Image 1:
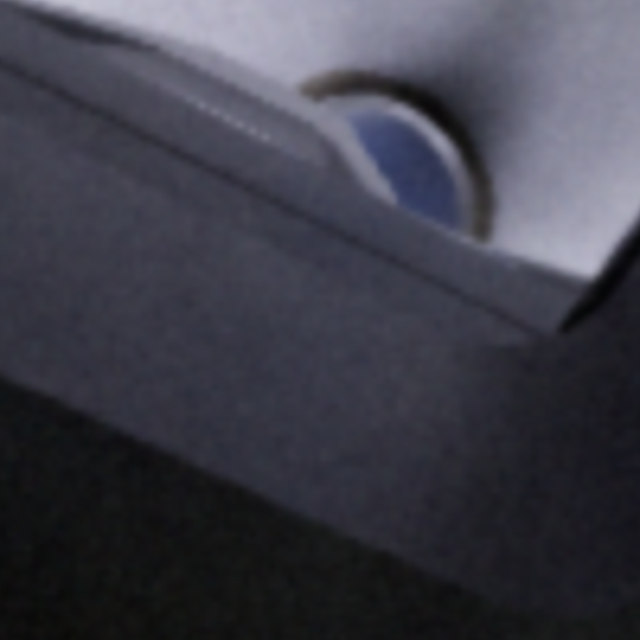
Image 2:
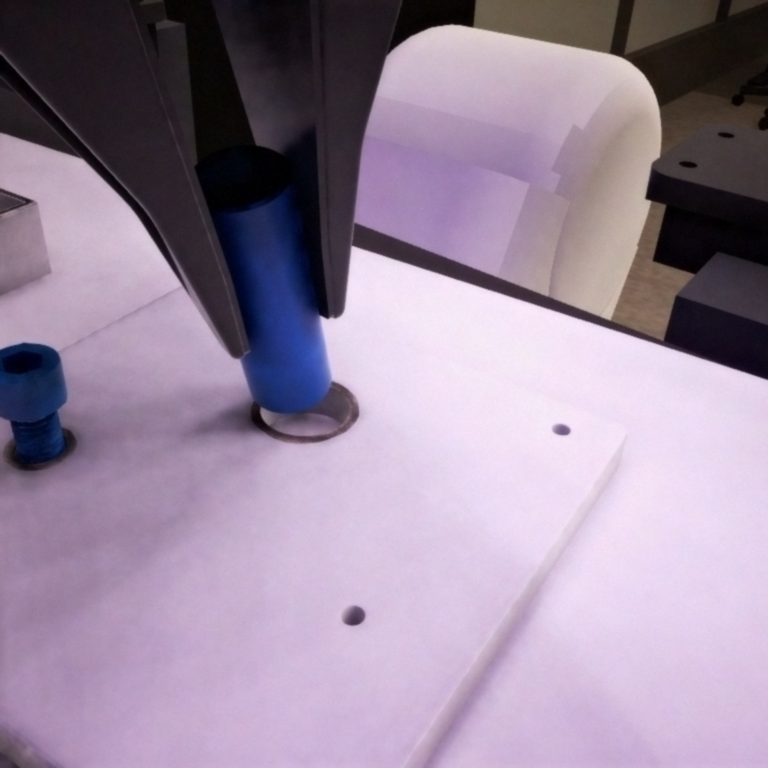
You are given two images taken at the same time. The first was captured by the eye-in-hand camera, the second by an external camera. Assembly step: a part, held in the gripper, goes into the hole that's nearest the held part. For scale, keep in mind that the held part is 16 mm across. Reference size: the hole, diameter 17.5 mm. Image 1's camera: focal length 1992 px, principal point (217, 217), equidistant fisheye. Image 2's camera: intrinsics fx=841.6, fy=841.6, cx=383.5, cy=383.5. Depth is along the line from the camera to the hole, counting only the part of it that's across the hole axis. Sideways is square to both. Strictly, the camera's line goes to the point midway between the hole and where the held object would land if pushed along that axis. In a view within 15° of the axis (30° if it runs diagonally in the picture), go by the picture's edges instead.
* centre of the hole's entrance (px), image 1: (372, 193)
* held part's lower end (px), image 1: (367, 208)
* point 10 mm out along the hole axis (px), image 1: (327, 243)
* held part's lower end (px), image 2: (290, 382)
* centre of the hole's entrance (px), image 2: (305, 408)
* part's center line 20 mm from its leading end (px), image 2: (272, 310)
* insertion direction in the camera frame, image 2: [-0.04, 0.82, 0.57]
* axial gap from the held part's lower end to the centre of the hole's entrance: 6.4 mm
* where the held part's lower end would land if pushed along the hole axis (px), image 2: (291, 408)
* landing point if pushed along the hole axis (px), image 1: (395, 177)
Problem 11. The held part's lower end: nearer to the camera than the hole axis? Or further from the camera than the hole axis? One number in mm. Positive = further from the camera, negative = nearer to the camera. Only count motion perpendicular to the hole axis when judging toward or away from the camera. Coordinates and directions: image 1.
-2.7
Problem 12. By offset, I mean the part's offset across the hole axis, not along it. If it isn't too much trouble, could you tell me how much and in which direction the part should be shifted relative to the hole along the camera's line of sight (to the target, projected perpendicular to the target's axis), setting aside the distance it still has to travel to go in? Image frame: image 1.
2.7 mm away from the camera
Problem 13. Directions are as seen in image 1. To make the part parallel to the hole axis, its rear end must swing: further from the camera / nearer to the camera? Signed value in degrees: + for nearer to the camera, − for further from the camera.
-11
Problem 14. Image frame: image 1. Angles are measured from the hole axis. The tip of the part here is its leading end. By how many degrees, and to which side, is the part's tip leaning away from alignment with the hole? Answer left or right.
14 degrees, right
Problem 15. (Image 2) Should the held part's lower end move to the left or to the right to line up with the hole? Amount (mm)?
right, 2.7 mm
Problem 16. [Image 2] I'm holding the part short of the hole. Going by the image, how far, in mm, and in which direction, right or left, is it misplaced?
2.7 mm, left
